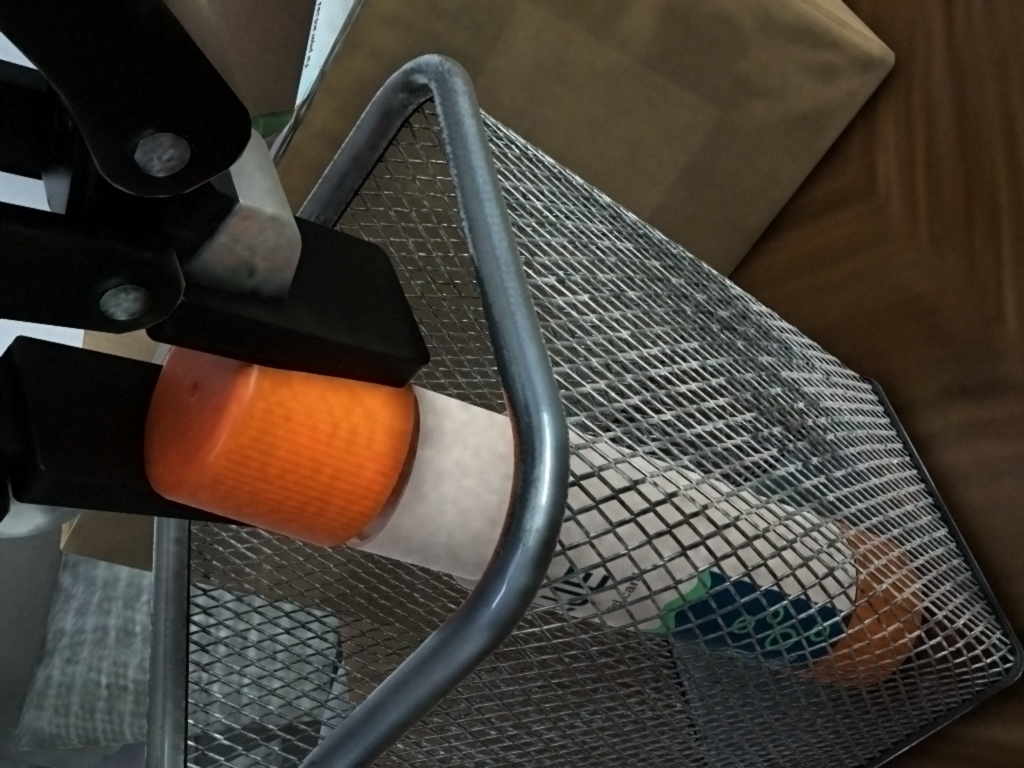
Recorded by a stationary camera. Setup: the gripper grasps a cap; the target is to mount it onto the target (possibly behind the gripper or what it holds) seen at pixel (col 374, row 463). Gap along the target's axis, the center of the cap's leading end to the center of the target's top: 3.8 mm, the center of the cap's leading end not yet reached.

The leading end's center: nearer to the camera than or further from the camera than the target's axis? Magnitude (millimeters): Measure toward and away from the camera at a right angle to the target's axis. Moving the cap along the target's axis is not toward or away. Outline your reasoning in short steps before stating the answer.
Leading end at [353, 448], target at [374, 463]
Gap along the axis ≈ 3.8 mm
Pushed straight on, it lands at [377, 455]
Its miss has a component of 0.1 px nearer to the camera
Scale that way ≈ 2.95 px/mm
Offset = 0.1 / 2.95 = 0.0 mm
Answer: 0.0 mm
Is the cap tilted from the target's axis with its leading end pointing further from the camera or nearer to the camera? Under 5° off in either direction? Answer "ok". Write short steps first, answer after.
Leading end at [353, 448]
20 mm back along its center line: [223, 401]
If it were straight, that would be at [214, 406]
The difference has a component of 5.5 px nearer to the camera
At about 2.23 px/mm, that's 5.5 / 2.23 = 2.5 mm
Its rear end leans asin(2.5 / 20) = 7° that way, so its leading end points further from the camera
Answer: Further
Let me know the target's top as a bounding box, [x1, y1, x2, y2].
[334, 381, 418, 548]
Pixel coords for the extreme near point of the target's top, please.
[411, 474]
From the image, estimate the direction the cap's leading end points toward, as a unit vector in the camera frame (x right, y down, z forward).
[0.74, 0.33, 0.58]
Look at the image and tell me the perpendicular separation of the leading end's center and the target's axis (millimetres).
1.1
